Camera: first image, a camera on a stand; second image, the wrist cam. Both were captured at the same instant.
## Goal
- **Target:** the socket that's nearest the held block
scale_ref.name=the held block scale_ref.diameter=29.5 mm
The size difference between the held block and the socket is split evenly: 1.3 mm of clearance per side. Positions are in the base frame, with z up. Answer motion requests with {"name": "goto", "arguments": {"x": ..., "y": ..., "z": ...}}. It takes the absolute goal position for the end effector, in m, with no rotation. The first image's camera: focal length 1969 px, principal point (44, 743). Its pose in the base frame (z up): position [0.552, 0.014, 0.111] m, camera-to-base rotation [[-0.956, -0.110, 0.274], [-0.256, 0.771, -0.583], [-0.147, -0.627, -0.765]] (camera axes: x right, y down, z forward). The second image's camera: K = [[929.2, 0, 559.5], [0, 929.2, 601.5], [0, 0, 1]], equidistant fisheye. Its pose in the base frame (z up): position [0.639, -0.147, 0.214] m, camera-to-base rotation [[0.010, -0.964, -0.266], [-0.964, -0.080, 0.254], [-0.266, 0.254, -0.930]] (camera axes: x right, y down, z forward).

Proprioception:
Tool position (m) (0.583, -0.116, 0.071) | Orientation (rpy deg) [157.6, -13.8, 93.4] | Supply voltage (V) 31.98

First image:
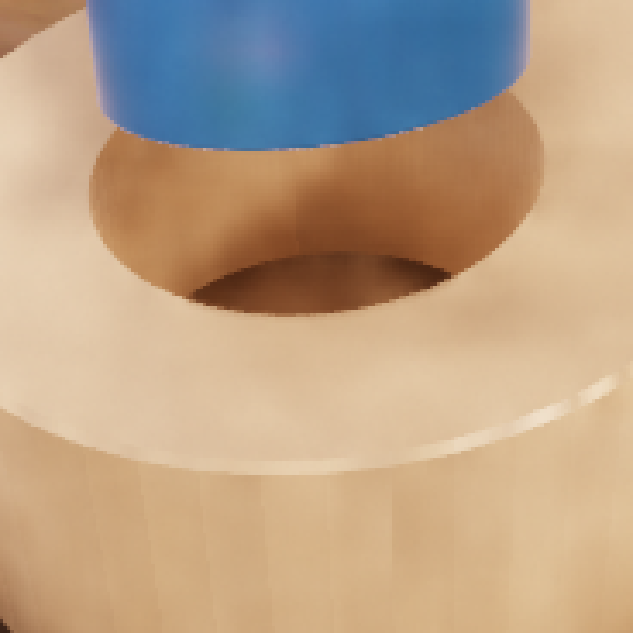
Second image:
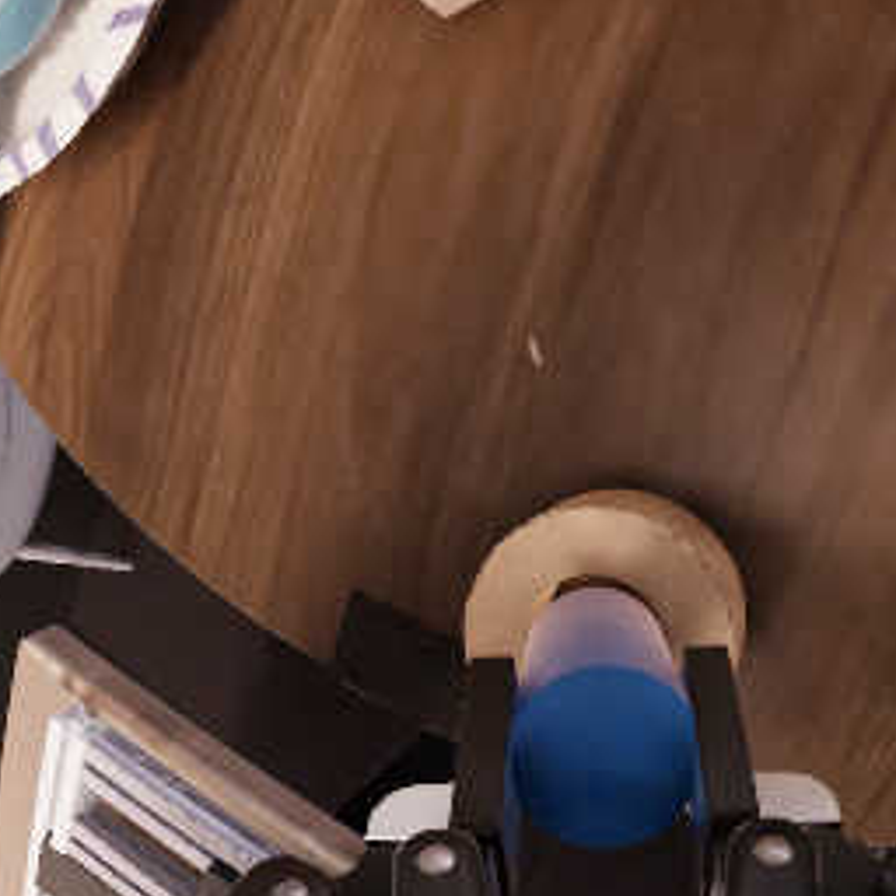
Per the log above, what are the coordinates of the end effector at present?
(0.583, -0.116, 0.071)
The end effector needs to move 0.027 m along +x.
{"name": "goto", "arguments": {"x": 0.610, "y": -0.116, "z": 0.071}}
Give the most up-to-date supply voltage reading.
31.98 V
